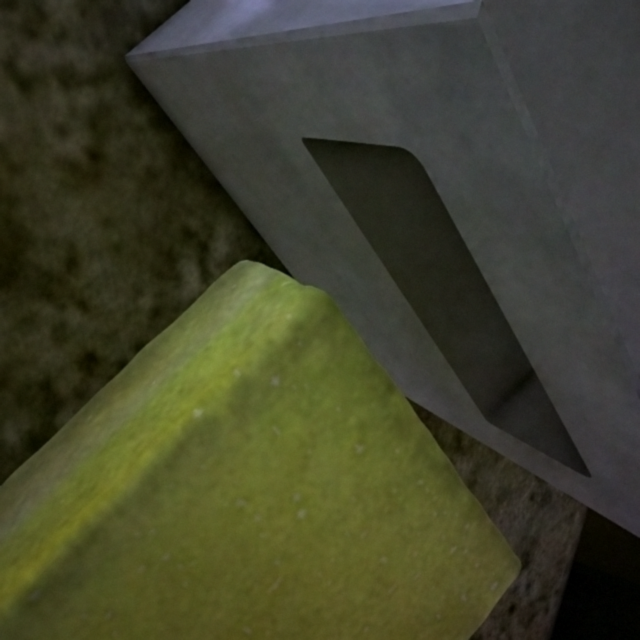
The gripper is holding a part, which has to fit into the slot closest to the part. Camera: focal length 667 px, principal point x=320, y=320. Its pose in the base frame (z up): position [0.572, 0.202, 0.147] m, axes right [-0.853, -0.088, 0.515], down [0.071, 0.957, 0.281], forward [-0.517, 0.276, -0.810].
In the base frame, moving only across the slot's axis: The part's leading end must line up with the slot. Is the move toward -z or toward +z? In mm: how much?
-z, 4 mm
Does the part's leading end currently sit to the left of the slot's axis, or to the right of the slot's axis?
Right
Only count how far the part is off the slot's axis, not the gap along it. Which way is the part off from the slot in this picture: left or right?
right
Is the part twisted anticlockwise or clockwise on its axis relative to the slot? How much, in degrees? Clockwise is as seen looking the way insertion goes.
0 degrees
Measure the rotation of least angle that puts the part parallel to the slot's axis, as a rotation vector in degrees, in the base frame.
[0, 0, 0]
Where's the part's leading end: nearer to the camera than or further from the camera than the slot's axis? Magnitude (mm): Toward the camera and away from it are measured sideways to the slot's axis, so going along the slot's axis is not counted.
Nearer, 3 mm
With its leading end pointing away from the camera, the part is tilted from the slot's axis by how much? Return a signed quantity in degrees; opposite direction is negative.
+1
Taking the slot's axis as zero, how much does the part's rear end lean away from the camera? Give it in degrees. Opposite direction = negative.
-1
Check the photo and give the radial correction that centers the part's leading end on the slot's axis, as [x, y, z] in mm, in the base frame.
[0.4, -0.5, -4.4]
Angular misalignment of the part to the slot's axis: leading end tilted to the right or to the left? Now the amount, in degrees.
0 degrees
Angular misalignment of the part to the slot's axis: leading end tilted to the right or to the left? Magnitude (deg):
0 degrees
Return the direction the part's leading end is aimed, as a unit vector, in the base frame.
[-0.74, -0.67, -0.01]
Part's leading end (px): x=403, y=421
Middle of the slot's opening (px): x=460, y=324
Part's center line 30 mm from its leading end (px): x=265, y=574
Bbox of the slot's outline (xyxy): [298, 135, 597, 483]
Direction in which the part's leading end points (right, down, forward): [0.69, -0.70, 0.20]
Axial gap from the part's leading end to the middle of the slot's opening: 19 mm
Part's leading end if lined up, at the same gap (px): x=384, y=407
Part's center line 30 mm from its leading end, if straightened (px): x=265, y=573
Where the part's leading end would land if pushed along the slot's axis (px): x=481, y=335
